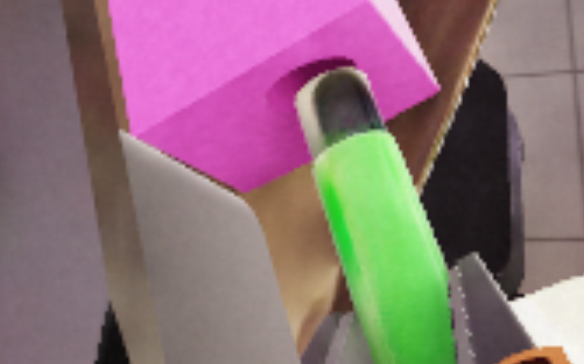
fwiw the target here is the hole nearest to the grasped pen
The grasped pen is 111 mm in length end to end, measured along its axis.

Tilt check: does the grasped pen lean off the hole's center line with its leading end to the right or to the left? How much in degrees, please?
1° right
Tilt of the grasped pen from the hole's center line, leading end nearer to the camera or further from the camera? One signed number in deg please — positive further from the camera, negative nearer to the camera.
1
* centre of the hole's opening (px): [311, 85]
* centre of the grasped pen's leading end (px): [328, 85]
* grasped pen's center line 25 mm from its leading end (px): [358, 170]
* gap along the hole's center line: 0.7 mm
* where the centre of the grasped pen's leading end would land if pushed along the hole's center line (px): [327, 83]
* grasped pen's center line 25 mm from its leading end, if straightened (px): [361, 170]
